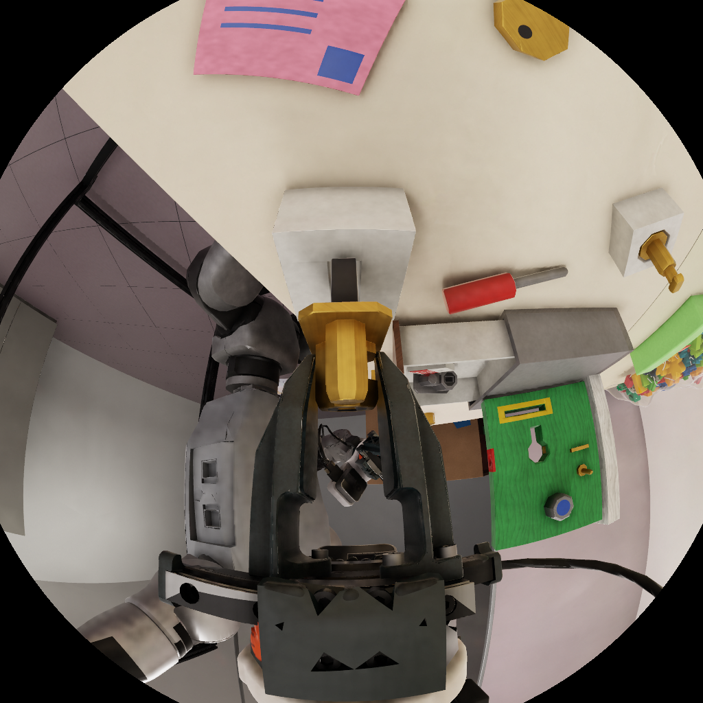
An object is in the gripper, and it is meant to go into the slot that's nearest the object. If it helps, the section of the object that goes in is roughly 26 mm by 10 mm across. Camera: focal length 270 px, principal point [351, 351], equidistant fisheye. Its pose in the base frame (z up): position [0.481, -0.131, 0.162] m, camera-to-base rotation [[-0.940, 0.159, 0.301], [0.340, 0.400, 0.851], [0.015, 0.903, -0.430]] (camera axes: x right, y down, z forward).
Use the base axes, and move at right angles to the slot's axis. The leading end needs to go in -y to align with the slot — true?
No
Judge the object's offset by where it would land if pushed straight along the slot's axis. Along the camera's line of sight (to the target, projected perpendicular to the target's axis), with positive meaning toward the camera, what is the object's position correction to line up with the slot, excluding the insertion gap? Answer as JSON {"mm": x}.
{"mm": -10}
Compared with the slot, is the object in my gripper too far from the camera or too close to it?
It's too close to the camera.
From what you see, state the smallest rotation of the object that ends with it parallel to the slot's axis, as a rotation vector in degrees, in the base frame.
[7, -2, 0]
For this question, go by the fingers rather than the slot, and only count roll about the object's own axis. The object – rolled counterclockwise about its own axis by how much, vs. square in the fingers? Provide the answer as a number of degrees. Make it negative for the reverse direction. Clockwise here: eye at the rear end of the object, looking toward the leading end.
-1
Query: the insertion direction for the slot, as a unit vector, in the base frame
[0.00, 0.00, -1.00]
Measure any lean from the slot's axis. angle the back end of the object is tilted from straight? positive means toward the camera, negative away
-7°
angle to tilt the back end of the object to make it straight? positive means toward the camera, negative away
+7°
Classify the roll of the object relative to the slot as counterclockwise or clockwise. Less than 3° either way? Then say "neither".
neither
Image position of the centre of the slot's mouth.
[344, 283]
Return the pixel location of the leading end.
[343, 275]
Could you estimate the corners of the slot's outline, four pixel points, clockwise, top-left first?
[327, 262], [360, 261], [358, 302], [331, 302]
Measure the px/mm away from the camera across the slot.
1.3
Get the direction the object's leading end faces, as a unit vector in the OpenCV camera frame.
[-0.03, -0.95, 0.32]
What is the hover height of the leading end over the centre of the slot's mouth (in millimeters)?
4 mm
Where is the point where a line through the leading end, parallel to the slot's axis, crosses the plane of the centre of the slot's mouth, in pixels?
[344, 269]
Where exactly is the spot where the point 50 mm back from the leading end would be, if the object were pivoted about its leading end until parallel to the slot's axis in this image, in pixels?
[344, 386]
